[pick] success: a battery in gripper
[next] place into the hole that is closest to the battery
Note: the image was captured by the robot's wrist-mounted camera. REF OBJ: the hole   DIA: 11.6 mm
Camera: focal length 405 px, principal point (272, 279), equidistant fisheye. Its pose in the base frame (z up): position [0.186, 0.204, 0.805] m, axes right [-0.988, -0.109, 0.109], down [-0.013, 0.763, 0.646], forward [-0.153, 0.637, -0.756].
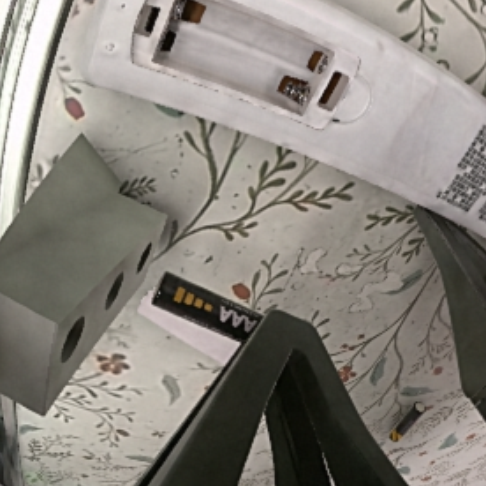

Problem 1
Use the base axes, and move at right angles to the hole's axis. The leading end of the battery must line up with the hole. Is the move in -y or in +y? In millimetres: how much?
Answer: 3.5 mm +y
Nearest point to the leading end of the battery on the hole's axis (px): (147, 306)
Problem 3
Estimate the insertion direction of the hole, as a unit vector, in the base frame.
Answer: [0.92, -0.30, -0.26]
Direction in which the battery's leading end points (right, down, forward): [-0.85, -0.41, -0.32]
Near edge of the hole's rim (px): (110, 289)
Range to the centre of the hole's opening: 11.3 cm
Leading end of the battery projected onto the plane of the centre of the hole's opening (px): (123, 271)
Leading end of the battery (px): (156, 286)
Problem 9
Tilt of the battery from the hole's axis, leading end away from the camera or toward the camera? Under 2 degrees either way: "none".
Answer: Toward
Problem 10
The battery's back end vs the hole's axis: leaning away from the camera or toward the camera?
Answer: Away
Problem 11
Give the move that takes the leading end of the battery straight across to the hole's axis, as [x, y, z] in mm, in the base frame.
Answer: [2.4, 3.5, 4.4]
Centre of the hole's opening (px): (114, 291)
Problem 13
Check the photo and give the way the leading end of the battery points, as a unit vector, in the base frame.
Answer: [0.90, -0.42, -0.12]
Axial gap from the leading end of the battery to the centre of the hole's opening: 10.2 mm
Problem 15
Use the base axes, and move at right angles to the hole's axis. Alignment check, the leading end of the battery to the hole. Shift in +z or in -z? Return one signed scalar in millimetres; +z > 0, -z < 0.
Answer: 4.4
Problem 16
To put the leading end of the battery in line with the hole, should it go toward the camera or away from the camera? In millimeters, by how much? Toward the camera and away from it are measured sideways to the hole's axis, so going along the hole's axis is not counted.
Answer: Can't tell exactly from this view: probably between 3.0 mm toward and 7.0 mm away. A closer look or another angle would help.
